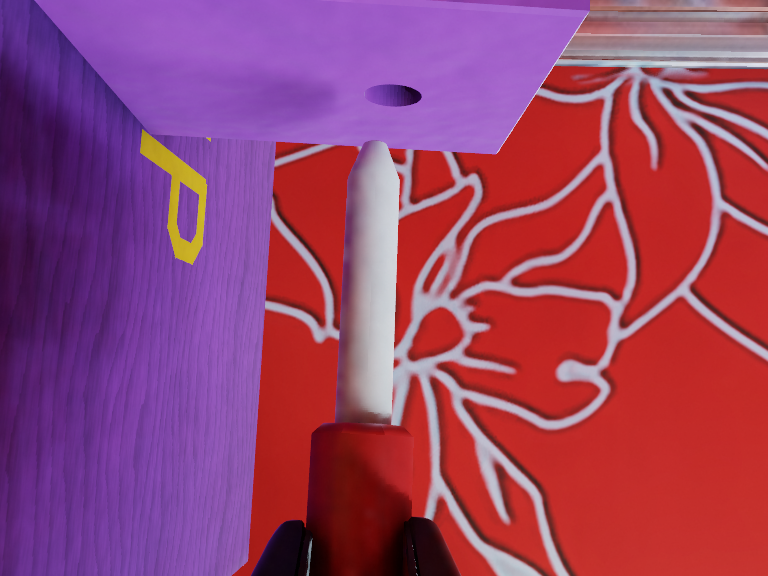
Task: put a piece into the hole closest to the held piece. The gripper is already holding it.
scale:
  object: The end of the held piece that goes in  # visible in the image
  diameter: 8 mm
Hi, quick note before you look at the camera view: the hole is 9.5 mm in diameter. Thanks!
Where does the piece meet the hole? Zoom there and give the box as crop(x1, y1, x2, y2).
crop(180, 10, 570, 400)
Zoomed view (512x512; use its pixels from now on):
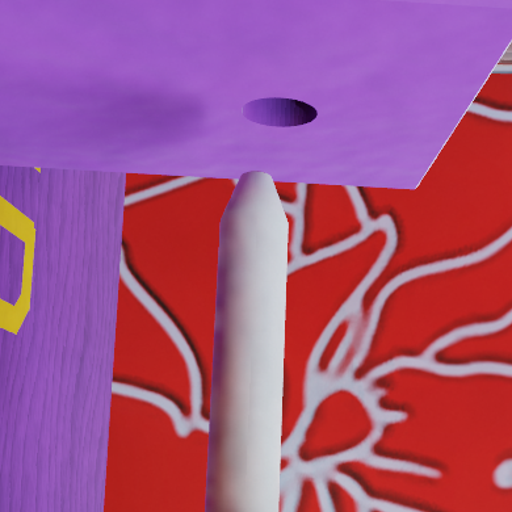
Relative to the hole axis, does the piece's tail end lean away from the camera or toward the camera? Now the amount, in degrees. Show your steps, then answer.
If it were straight, the piece would be seen about 72° from end-on
It's seen about 65° from end-on
Its tail end leans 72 - 65 = 7° toward the camera, so its leading end points away from the camera
Final answer: Toward, 7°
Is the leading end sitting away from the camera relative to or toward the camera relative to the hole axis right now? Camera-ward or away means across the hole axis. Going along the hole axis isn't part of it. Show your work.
Leading end at (256, 176), hole at (279, 112)
Gap along the axis ≈ 9.5 mm
Pushed straight in, it lands at (260, 98)
Its miss has a component of 12.8 px toward the camera
Scale that way ≈ 3.17 px/mm
Offset = 12.8 / 3.17 = 4.0 mm
Final answer: Toward
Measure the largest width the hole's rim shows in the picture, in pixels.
76 px
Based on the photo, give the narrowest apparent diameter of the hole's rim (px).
29 px
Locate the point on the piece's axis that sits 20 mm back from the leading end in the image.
(249, 338)
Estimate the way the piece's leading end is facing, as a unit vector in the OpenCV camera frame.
[0.04, -0.97, 0.24]
